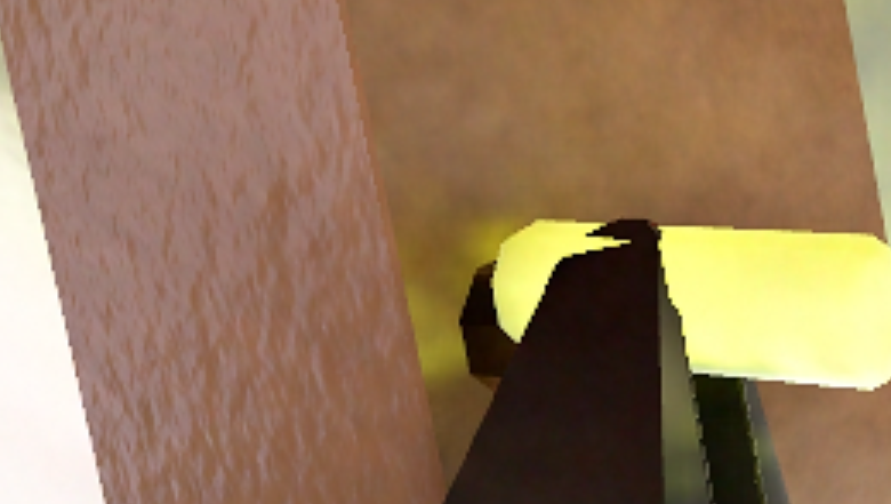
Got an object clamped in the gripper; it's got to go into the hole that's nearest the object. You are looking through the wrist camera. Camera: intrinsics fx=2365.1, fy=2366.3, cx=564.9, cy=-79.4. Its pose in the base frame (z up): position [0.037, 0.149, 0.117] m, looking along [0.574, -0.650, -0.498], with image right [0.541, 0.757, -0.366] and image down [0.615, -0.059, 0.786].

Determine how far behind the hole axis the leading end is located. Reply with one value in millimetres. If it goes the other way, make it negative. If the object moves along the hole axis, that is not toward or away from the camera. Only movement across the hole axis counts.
+0.6
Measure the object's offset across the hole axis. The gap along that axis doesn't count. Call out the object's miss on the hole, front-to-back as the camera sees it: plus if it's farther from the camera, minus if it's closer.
+0.6 mm
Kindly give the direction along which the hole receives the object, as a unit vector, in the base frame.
[0.00, -1.00, 0.00]
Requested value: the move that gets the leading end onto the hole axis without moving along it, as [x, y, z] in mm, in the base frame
[0.7, 0.0, 2.5]
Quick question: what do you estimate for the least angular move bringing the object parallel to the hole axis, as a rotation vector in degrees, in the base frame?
[0, 0, 0]
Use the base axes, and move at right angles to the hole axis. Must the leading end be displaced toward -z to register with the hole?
no
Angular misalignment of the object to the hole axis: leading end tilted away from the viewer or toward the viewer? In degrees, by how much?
0 deg
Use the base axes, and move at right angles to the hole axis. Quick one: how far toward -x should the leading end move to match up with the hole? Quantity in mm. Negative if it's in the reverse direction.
-0.7
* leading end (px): [518, 286]
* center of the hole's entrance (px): [507, 325]
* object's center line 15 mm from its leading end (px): [698, 298]
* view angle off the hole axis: 48 deg
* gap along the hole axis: 0.2 mm
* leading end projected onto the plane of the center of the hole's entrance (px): [516, 286]
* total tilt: 0 deg
